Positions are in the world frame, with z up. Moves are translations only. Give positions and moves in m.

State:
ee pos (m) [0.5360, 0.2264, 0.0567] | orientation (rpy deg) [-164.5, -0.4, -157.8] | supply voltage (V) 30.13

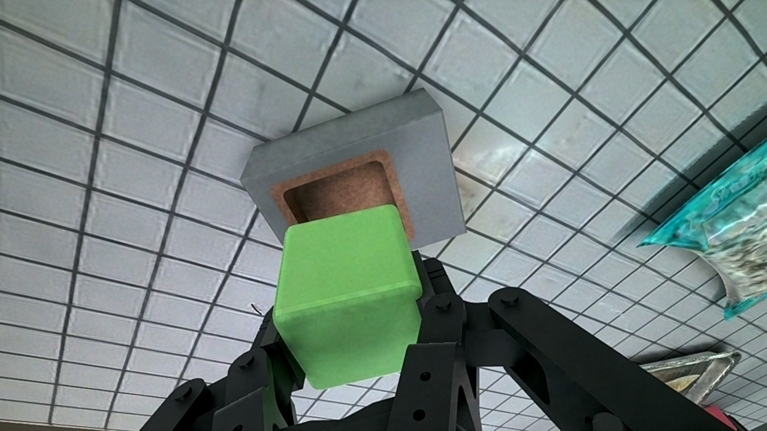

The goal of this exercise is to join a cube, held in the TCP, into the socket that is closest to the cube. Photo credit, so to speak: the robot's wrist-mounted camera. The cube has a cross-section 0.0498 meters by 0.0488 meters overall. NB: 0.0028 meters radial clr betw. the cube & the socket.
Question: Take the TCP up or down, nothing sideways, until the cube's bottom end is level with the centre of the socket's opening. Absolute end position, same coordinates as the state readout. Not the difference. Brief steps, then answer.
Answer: Now at [0.5360, 0.2264, 0.0567]
Move by [0.0000, 0.0000, -0.0348]
x: 0.5360 + 0.0000 = 0.5360
y: 0.2264 + 0.0000 = 0.2264
z: 0.0567 - 0.0348 = 0.0219
Answer: [0.5360, 0.2264, 0.0219]
